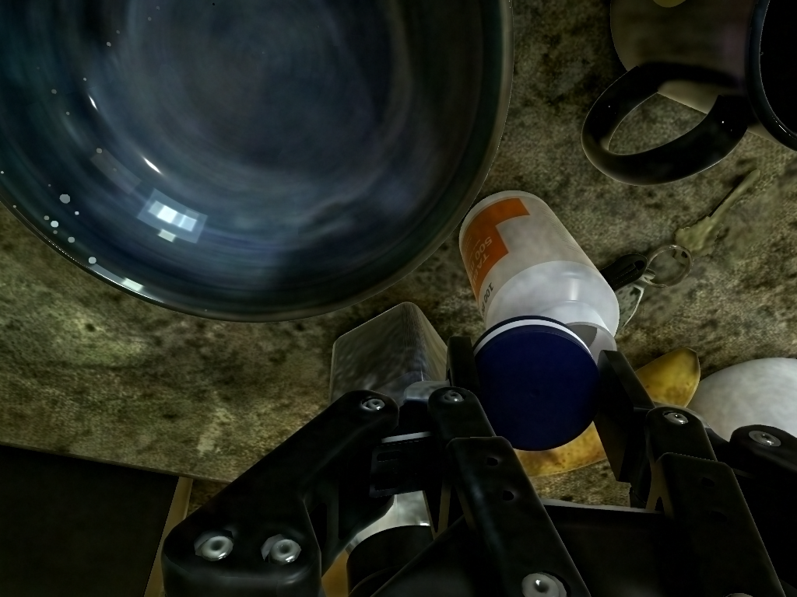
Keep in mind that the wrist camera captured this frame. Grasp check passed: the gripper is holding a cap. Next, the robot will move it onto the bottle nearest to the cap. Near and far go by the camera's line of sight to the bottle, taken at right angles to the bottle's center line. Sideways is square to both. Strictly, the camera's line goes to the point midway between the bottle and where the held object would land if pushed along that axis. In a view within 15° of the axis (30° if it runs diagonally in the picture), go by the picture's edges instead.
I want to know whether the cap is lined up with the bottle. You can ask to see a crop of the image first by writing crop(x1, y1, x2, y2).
crop(380, 160, 710, 490)
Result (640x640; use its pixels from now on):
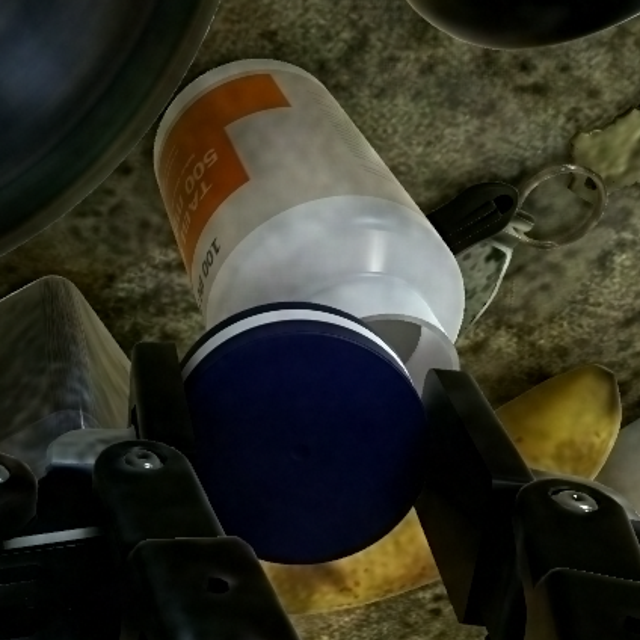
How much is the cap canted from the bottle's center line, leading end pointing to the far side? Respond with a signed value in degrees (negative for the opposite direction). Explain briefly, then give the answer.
If it were straight, the cap would be seen about 43° from end-on
It's seen about 25° from end-on
Its rear end leans 43 - 25 = 18° to the near side, so its leading end points to the far side
Final answer: 18
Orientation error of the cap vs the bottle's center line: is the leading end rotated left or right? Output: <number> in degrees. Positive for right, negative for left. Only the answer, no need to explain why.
0
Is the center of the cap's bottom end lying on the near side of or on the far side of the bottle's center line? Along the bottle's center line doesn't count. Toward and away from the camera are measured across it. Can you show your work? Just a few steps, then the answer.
Leading end at [287, 417], bottle at [371, 386]
Gap along the axis ≈ 15.7 mm
Pushed straight on, it lands at [265, 360]
Its miss has a component of 64.9 px to the near side
Scale that way ≈ 4.3 px/mm
Offset = 64.9 / 4.3 = 15.1 mm
Final answer: Near side
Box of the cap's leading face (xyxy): [164, 300, 414, 527]
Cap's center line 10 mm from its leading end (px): [296, 443]
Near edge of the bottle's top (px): [344, 322]
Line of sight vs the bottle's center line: 43 deg
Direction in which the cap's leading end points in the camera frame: [0.10, -0.27, 0.96]
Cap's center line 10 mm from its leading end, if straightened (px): [304, 458]
